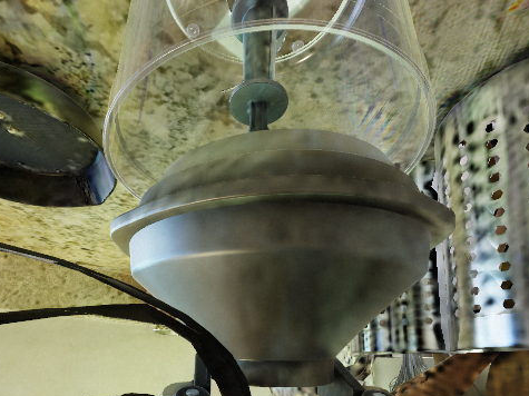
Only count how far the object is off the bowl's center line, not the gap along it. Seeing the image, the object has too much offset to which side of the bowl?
The right

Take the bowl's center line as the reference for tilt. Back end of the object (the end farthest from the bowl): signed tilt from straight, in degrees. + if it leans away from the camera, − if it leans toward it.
5°

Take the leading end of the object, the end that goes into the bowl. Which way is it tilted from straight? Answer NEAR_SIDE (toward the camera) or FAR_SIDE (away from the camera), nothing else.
NEAR_SIDE

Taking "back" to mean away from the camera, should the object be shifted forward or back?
forward

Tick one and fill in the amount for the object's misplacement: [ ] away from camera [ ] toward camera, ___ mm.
Away from camera, 5.9 mm
